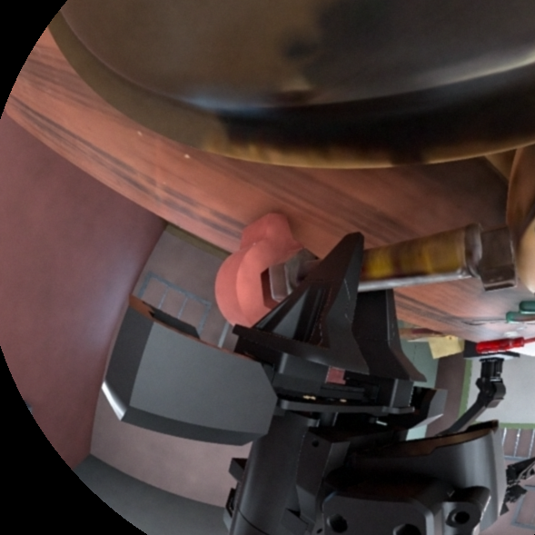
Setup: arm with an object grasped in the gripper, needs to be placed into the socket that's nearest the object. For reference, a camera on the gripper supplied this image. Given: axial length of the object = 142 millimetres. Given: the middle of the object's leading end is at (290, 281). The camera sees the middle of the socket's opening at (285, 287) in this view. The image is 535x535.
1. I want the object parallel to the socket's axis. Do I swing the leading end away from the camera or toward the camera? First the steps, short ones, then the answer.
If it were straight, the object would be seen about 35° from end-on
It's seen about 39° from end-on
Its rear end leans 39 - 35 = 4° away from the camera, so its leading end points toward the camera
Answer: Away
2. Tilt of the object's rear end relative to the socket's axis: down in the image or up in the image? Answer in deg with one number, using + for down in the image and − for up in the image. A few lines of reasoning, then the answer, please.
Leading end at (290, 281)
50 mm back along its center line: (344, 273)
If it were straight, that would be at (340, 273)
The difference has a component of 0.8 px down in the image
At about 1.72 px/mm, that's 0.8 / 1.72 = 0.5 mm
Its rear end leans asin(0.5 / 50) = 1° that way, so its leading end points up in the image
Answer: 1
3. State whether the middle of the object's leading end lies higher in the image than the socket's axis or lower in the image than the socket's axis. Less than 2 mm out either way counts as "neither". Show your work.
Leading end at (290, 281), socket at (285, 287)
Gap along the axis ≈ 4.0 mm
Pushed straight in, it lands at (287, 281)
Its miss has a component of 5.6 px up in the image
Scale that way ≈ 1.37 px/mm
Offset = 5.6 / 1.37 = 4.1 mm
Answer: Higher
